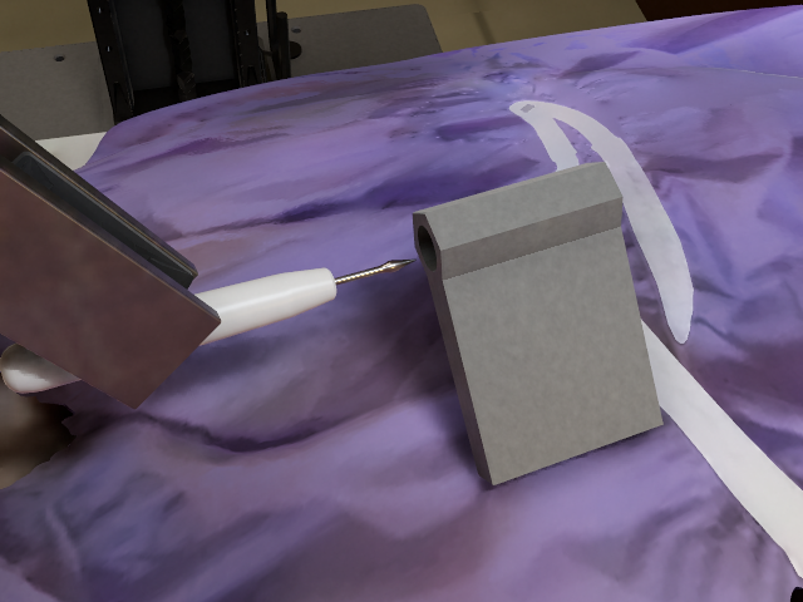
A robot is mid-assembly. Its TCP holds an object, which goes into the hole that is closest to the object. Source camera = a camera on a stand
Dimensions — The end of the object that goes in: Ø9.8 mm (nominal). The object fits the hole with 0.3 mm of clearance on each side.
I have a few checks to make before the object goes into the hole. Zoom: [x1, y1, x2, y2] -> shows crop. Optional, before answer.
[250, 130, 490, 370]
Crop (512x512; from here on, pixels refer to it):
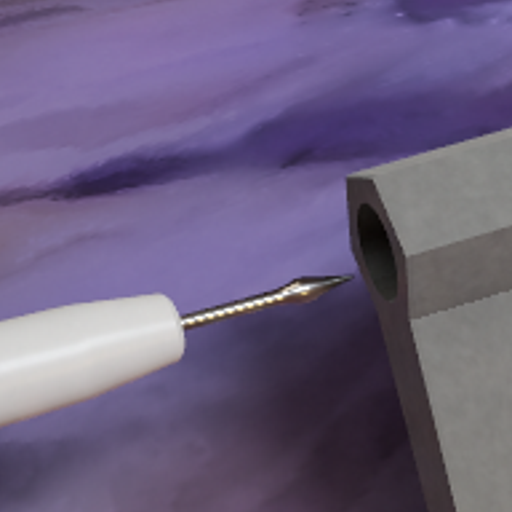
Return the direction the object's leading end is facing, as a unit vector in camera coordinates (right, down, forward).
[0.92, -0.26, 0.28]
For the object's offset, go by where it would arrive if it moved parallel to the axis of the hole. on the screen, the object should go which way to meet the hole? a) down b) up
b
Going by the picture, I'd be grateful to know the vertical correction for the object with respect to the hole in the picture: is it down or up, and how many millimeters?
Up, 1.6 mm
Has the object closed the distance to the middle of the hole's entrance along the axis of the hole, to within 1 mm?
No
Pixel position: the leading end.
(353, 276)
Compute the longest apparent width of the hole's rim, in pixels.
104
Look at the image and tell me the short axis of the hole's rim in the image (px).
30
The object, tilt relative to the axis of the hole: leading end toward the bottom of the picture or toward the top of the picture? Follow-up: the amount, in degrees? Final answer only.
1° down
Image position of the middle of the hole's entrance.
(377, 252)
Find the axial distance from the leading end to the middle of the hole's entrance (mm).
3.0
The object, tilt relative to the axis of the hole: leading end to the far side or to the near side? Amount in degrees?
1° to the far side
